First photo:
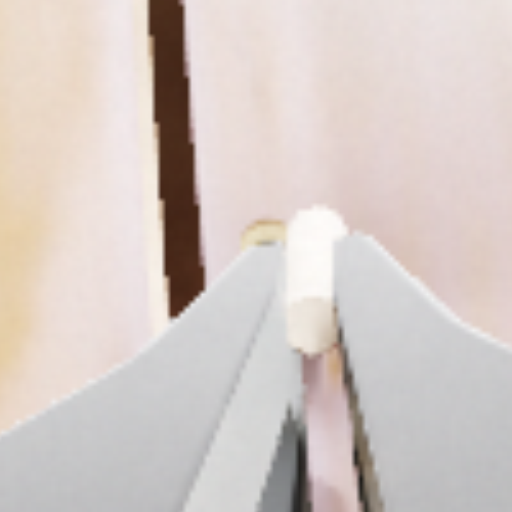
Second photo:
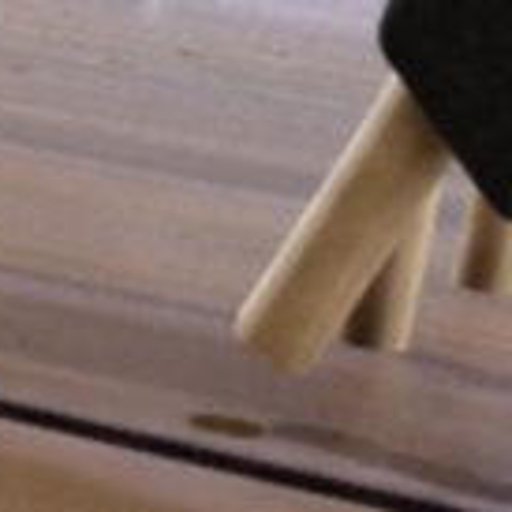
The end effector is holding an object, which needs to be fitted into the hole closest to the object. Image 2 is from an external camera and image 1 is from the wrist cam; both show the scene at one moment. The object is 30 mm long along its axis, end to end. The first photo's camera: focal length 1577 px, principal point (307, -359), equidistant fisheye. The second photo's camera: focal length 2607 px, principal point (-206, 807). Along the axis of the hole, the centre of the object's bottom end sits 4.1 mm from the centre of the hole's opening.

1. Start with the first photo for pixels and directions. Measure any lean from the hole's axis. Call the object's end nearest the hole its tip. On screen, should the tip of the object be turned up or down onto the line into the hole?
down
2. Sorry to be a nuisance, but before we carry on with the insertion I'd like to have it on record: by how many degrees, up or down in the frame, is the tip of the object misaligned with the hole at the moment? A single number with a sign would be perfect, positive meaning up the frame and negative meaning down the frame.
+24°
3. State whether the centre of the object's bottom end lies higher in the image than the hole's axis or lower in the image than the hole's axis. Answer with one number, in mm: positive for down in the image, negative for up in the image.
-0.3
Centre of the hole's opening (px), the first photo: (267, 244)
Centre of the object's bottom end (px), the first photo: (317, 234)
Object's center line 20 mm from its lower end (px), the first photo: (314, 289)
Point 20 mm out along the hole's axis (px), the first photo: (262, 204)
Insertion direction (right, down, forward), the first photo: [0.00, 0.53, 0.85]
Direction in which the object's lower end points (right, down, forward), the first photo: [0.02, 0.14, 0.99]
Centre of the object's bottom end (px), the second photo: (268, 352)
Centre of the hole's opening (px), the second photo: (229, 426)
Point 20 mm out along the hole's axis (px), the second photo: (294, 94)
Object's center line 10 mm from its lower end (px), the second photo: (358, 218)
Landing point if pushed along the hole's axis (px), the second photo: (255, 416)
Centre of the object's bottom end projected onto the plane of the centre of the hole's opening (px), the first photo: (316, 241)
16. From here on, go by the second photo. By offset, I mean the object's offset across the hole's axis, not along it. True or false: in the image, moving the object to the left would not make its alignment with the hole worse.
True
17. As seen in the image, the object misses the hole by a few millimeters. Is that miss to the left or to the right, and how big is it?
To the right, 1.5 mm
